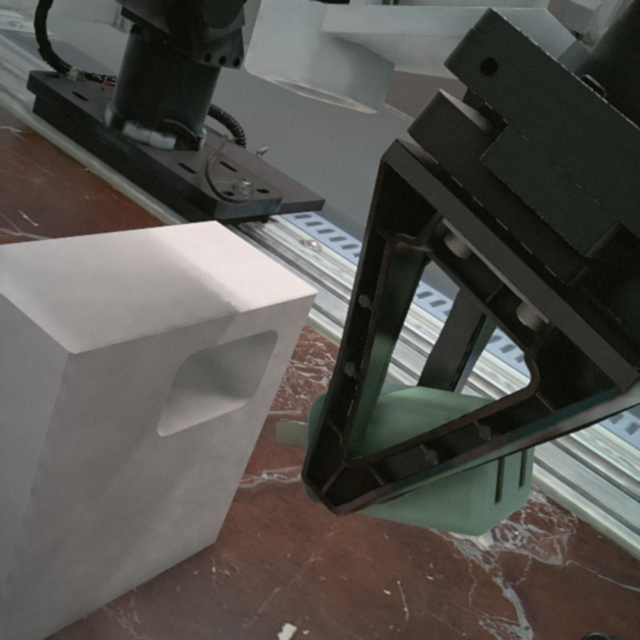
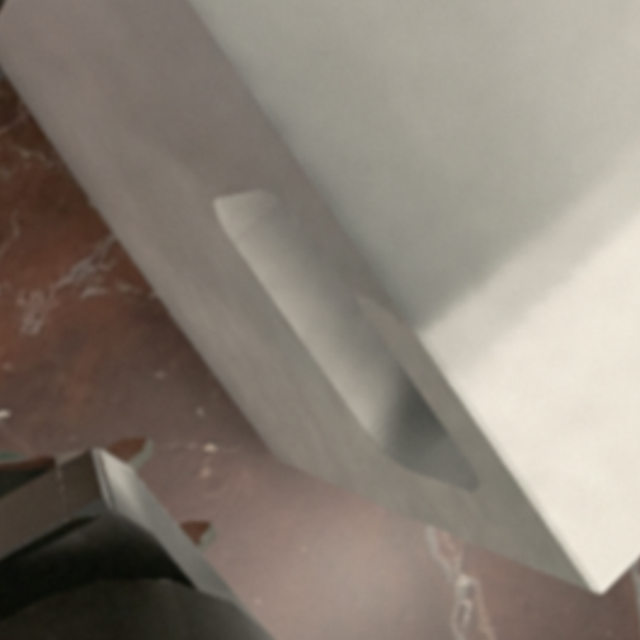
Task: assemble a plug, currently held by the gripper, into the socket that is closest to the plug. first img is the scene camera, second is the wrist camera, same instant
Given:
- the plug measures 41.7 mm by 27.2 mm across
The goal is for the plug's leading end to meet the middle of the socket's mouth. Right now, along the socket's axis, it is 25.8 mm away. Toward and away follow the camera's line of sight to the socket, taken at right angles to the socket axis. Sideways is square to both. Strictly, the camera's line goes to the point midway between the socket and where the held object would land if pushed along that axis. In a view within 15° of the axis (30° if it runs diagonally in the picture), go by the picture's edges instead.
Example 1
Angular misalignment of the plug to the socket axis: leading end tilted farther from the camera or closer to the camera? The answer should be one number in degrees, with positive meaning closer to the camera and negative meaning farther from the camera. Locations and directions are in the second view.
-23

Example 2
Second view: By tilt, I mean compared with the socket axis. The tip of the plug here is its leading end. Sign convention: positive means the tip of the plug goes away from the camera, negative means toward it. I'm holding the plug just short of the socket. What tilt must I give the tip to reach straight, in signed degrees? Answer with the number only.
-23

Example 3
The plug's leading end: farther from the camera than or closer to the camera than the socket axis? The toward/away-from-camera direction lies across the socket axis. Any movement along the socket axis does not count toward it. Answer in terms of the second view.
closer

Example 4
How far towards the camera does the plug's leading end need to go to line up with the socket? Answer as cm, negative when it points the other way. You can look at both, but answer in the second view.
-0.3

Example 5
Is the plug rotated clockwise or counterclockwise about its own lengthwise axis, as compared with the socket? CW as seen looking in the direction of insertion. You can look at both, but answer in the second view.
clockwise

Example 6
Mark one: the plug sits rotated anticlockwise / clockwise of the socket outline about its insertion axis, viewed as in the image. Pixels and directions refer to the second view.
clockwise
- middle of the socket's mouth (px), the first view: (220, 381)
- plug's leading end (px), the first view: (289, 426)
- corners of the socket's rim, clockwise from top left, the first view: (182, 355), (283, 326), (252, 402), (152, 441)
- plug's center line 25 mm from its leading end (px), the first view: (373, 442)
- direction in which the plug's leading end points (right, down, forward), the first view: [-0.86, -0.10, 0.49]
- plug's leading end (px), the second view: (170, 482)
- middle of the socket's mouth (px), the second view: (341, 343)
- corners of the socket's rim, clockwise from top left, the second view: (203, 200), (278, 186), (495, 499), (389, 463)
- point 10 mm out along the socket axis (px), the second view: (275, 396)
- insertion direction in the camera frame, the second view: [0.76, -0.54, 0.36]
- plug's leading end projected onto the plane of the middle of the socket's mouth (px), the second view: (347, 341)
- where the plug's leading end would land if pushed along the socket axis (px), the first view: (222, 373)

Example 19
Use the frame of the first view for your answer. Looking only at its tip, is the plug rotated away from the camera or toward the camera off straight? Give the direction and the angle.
Away from the camera, 12°

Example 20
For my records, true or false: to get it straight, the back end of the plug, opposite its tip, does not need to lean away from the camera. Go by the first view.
False

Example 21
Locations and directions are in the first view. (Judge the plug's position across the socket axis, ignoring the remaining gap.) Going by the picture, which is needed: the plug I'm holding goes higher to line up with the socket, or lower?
lower

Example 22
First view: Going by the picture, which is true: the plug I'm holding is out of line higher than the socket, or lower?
higher
